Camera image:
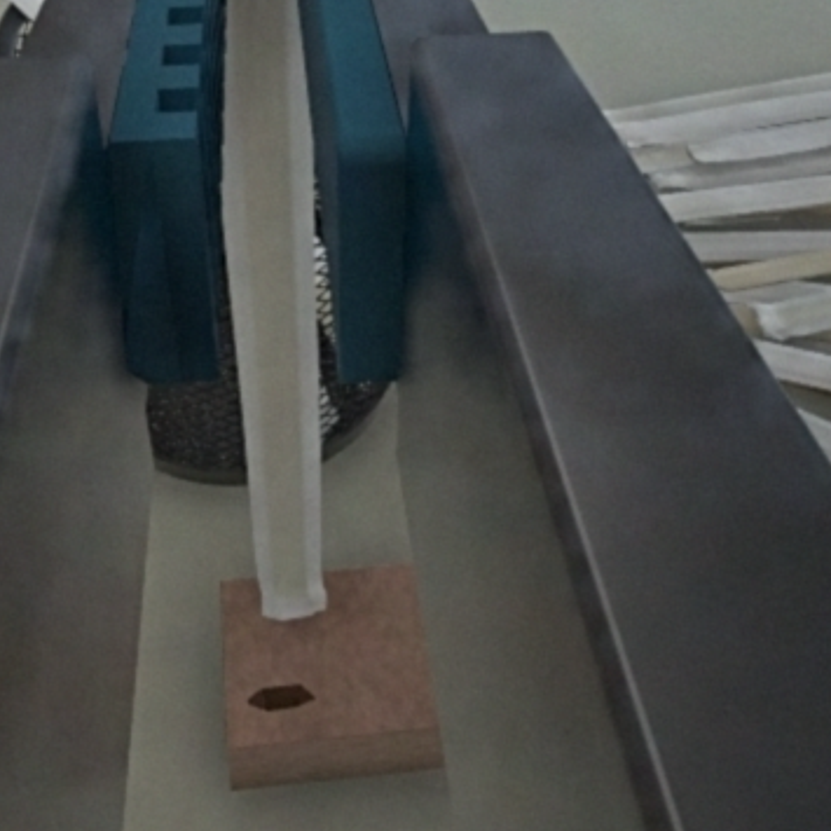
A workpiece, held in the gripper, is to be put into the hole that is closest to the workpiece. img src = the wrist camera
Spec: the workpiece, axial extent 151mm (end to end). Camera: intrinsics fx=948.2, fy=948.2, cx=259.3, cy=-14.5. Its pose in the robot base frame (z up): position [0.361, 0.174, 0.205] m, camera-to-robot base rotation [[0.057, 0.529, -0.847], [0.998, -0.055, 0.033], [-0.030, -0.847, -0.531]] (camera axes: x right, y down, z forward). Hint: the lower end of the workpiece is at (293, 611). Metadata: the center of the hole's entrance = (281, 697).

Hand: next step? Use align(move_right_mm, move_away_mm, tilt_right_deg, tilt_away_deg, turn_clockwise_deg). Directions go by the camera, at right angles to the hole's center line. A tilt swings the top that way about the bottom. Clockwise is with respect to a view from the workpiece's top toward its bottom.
align(-2.5, -5.4, 1, 0, 0)
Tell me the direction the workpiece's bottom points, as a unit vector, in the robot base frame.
[-0.01, 0.02, -1.00]
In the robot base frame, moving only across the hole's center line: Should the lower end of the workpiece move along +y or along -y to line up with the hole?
-y
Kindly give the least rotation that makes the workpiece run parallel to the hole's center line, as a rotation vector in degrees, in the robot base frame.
[-1, 0, 0]
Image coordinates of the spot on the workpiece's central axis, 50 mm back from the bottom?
(284, 432)
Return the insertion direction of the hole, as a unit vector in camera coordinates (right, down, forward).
[0.03, 0.85, 0.53]
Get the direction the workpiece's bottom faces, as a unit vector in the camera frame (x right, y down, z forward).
[0.04, 0.84, 0.54]
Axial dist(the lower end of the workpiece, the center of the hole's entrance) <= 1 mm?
No
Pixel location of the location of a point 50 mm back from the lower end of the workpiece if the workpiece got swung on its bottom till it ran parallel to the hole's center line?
(289, 430)
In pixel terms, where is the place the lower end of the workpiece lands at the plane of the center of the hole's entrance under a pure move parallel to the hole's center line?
(294, 661)
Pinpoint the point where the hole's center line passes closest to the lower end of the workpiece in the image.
(279, 648)
